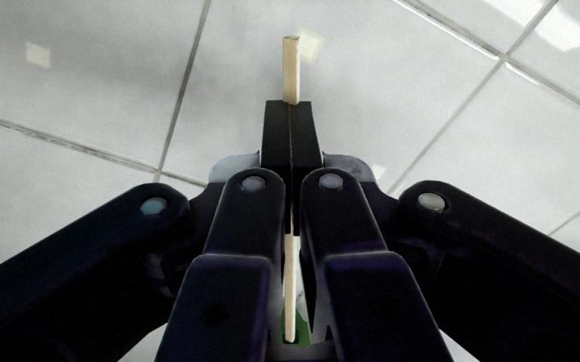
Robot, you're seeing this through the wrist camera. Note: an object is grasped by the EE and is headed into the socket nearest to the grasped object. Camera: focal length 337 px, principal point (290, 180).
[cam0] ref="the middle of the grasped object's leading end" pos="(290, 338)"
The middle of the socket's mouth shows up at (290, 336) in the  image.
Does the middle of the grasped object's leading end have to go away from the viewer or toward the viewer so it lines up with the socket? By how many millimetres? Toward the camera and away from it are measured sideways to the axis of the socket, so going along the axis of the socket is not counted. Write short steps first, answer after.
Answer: Leading end at (290, 338), socket at (290, 336)
Gap along the axis ≈ 3.9 mm
Pushed straight in, it lands at (290, 341)
Its miss has a component of 4.8 px toward the viewer
Scale that way ≈ 1.59 px/mm
Offset = 4.8 / 1.59 = 3.0 mm
Final answer: 3.0 mm away
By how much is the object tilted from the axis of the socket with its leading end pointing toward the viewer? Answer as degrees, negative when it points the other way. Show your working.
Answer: If it were straight, the object would be seen about 26° from end-on
It's seen about 24° from end-on
Its tail end leans 26 - 24 = 2° toward the viewer, so its leading end points away from the viewer
Final answer: -2
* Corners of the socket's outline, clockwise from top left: (282, 329), (299, 328), (300, 343), (282, 344)
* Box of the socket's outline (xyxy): [282, 328, 300, 344]
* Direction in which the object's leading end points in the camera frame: [0.00, 0.75, 0.66]
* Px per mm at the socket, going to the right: 1.6
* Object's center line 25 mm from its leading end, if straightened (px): (289, 317)
